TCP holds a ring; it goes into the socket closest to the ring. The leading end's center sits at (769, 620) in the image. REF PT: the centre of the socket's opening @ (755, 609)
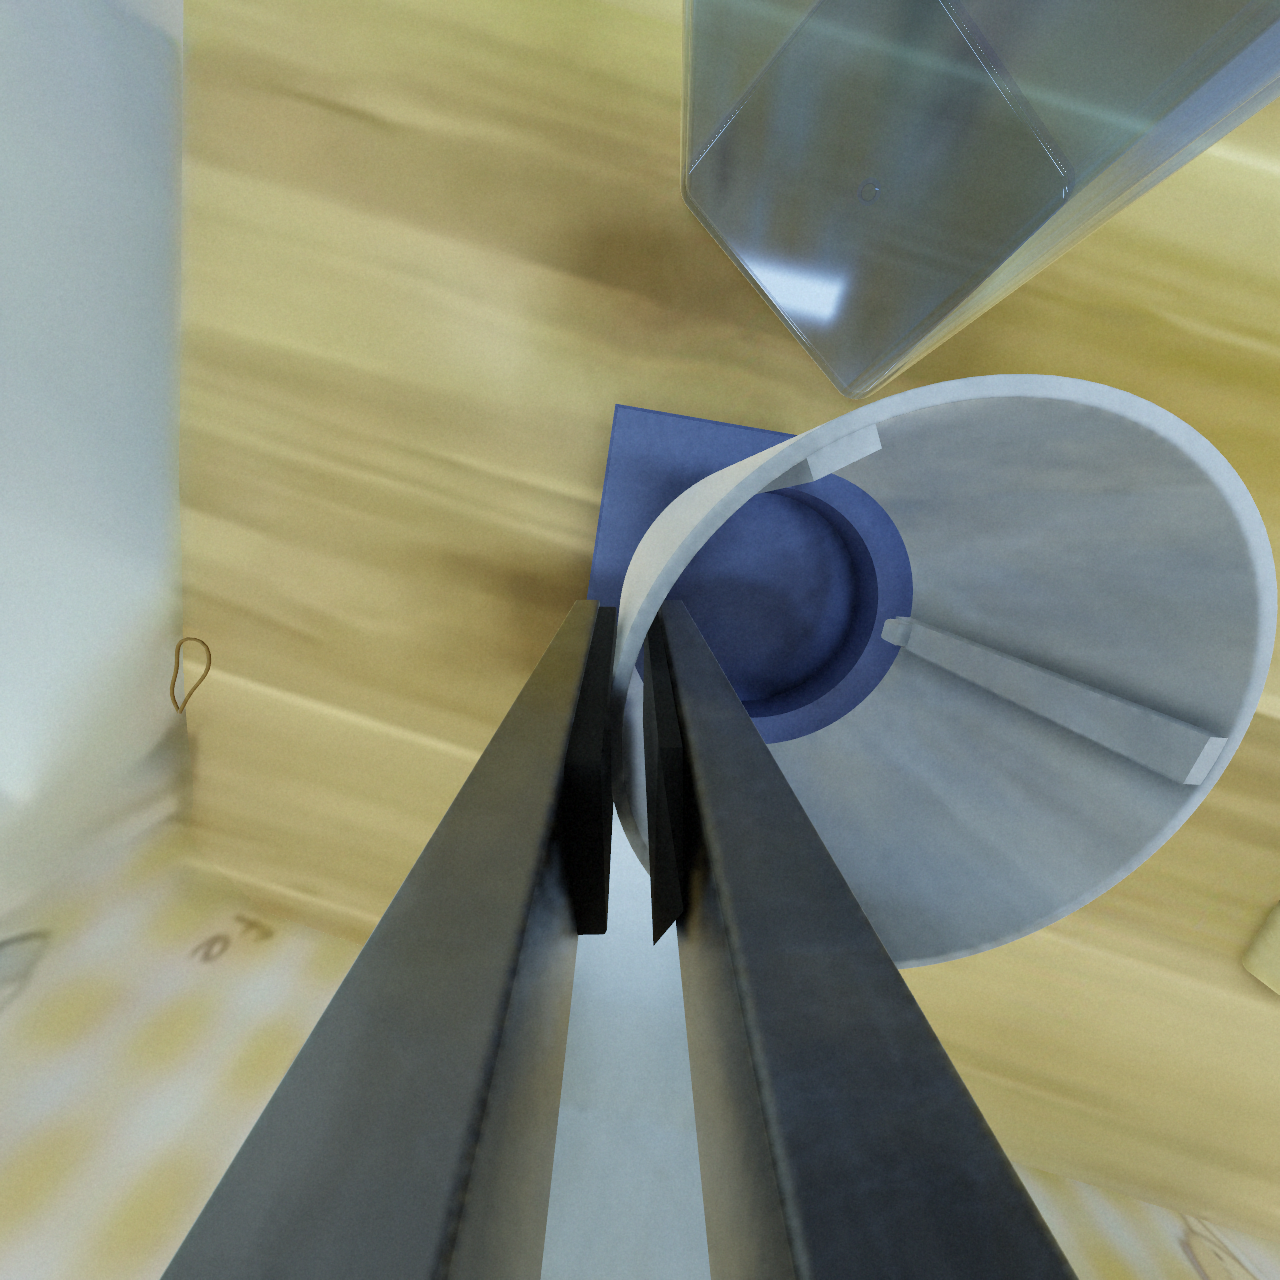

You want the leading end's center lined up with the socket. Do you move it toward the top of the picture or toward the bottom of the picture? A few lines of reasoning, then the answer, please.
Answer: Leading end at (769, 620), socket at (755, 609)
Gap along the axis ≈ 35.8 mm
Pushed straight in, it lands at (746, 601)
Its miss has a component of 7.5 px toward the top of the picture
Scale that way ≈ 2.74 px/mm
Offset = 7.5 / 2.74 = 2.7 mm
So: Down

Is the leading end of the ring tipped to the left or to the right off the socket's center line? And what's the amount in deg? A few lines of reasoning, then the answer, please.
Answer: Leading end at (769, 620)
50 mm back along its center line: (874, 702)
If it were straight, that would be at (844, 679)
The difference has a component of 33.9 px to the right
At about 6.68 px/mm, that's 33.9 / 6.68 = 5.1 mm
Its tail end leans asin(5.1 / 50) = 6° that way, so its leading end points to the left
So: 6° left

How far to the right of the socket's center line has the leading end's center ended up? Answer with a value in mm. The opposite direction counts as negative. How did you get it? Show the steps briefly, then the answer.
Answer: Leading end at (769, 620), socket at (755, 609)
Gap along the axis ≈ 35.8 mm
Pushed straight in, it lands at (746, 601)
Its miss has a component of 10.1 px to the left
Scale that way ≈ 2.81 px/mm
Offset = 10.1 / 2.81 = 3.6 mm
So: -3.6

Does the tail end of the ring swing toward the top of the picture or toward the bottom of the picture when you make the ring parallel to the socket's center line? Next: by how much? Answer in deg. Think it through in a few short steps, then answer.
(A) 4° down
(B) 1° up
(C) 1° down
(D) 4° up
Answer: Leading end at (769, 620)
50 mm back along its center line: (874, 702)
If it were straight, that would be at (844, 679)
The difference has a component of 23.5 px toward the bottom of the picture
At about 6.11 px/mm, that's 23.5 / 6.11 = 3.8 mm
Its tail end leans asin(3.8 / 50) = 4° that way, so its leading end points toward the top of the picture
So: D
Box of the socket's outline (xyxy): [639, 486, 877, 717]
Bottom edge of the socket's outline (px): (748, 717)
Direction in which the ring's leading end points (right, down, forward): [-0.02, -0.31, 0.95]
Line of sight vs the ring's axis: 24°
